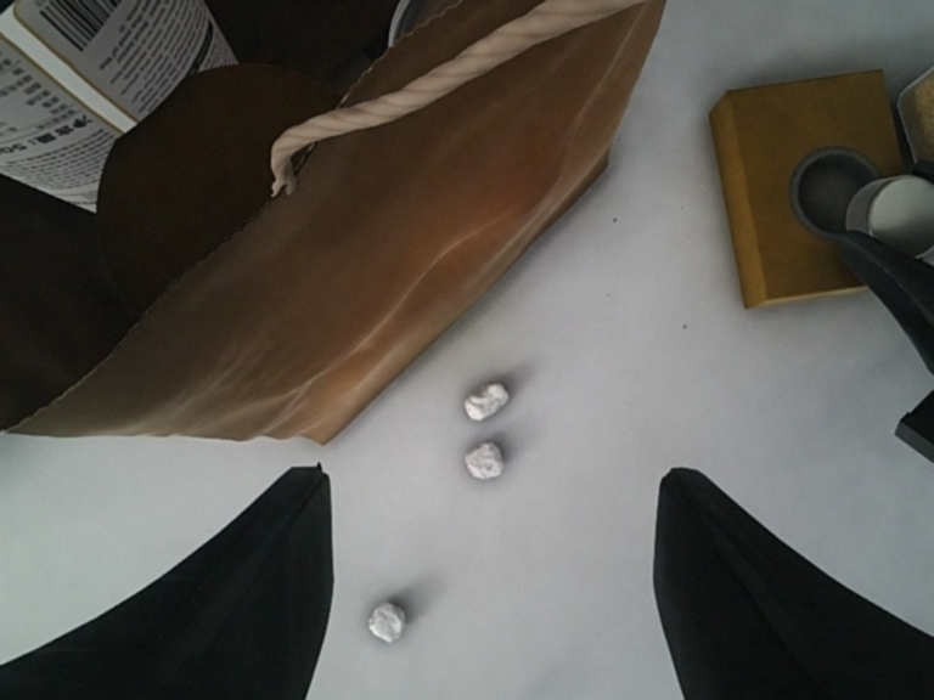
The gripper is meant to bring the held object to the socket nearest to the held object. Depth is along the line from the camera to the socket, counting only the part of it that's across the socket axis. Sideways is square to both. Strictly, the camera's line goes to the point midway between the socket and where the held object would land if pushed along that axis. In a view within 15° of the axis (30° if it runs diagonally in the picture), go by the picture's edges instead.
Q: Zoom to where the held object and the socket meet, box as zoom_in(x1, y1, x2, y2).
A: zoom_in(684, 120, 934, 370)
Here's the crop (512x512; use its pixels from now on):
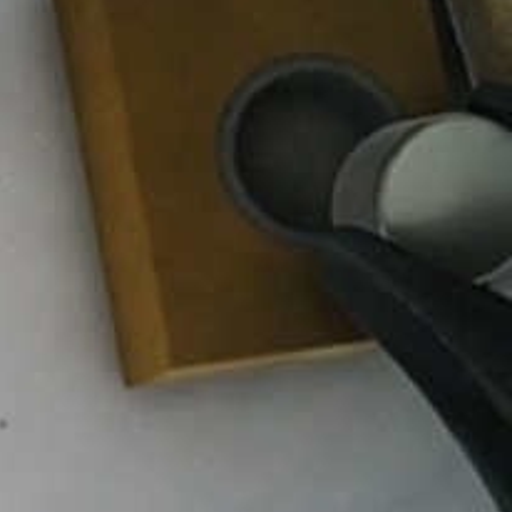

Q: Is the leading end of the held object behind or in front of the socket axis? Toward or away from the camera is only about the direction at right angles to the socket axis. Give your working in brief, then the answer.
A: Leading end at (410, 207), socket at (316, 151)
Gap along the axis ≈ 6.9 mm
Pushed straight in, it lands at (394, 215)
Its miss has a component of 33.4 px away from the viewer
Scale that way ≈ 4.09 px/mm
Offset = 33.4 / 4.09 = 8.2 mm
So: Behind
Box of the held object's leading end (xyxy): [331, 121, 489, 293]
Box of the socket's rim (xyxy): [233, 70, 399, 233]
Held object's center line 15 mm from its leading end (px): (454, 201)
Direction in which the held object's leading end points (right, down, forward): [-0.11, -0.08, 0.99]
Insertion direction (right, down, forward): [-0.01, 0.10, 0.99]
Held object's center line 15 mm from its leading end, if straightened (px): (448, 189)
